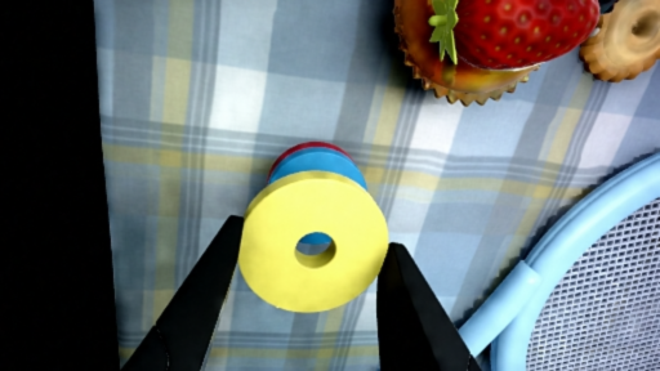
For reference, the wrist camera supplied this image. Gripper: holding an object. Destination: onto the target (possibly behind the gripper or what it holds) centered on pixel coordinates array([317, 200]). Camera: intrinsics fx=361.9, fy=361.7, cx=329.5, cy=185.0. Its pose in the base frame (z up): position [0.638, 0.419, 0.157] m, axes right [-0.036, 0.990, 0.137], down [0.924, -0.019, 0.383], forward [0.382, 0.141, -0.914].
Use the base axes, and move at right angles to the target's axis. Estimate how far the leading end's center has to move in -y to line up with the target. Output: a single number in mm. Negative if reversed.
-6.7
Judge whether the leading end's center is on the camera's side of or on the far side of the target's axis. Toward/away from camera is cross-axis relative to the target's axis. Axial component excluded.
Camera's side
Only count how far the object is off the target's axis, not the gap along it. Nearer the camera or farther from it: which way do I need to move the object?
Farther from it.
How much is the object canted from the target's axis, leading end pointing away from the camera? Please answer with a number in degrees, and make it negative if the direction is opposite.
2
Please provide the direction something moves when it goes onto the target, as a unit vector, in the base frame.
[0.00, 0.00, -1.00]
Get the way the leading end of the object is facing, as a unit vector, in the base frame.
[0.03, -0.03, -1.00]
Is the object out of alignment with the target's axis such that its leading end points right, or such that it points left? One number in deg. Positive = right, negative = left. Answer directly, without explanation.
-2
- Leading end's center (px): (312, 237)
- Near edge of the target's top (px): (307, 152)
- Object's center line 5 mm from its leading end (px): (314, 246)
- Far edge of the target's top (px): (327, 243)
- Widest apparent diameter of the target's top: 103 px
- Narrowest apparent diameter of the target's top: 92 px
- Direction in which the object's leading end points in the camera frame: [-0.17, -0.35, 0.92]
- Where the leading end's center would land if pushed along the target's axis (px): (302, 183)
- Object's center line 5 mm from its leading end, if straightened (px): (313, 246)
